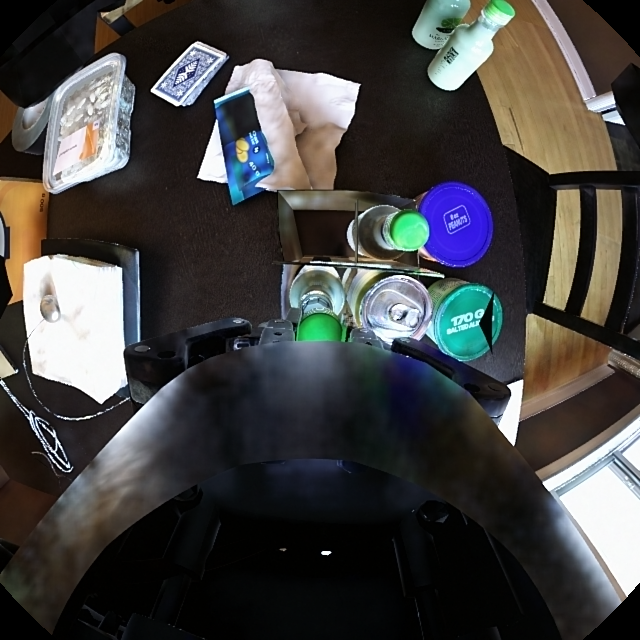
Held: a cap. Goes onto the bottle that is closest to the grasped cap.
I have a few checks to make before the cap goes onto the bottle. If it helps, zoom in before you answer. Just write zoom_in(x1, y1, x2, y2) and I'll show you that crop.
zoom_in(290, 280, 390, 380)
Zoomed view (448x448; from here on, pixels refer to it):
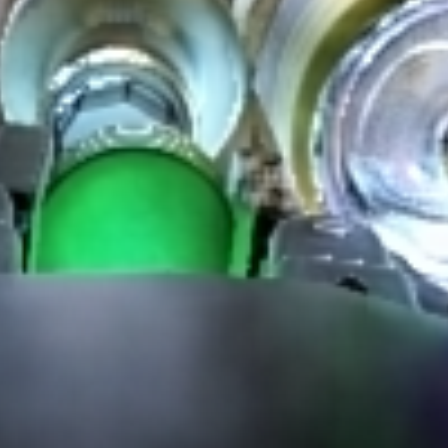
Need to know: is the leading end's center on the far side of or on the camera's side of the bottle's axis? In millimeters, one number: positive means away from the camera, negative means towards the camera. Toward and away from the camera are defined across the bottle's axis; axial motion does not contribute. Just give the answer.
5.0
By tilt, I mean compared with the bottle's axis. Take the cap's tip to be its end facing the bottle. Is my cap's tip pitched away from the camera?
Yes.
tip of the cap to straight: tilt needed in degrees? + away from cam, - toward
-3°
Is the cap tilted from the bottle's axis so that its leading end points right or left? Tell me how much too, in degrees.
0 deg
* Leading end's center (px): (133, 213)
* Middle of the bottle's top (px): (116, 164)
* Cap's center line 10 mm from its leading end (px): (134, 232)
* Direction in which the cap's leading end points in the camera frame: [0.00, -0.21, 0.98]
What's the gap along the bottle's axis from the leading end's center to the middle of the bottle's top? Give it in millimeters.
Can't tell exactly from nearly end-on: roughly 0 to 12 mm. A look from the side would settle it.
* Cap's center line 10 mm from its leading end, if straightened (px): (133, 236)
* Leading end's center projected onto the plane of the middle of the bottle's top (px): (134, 200)
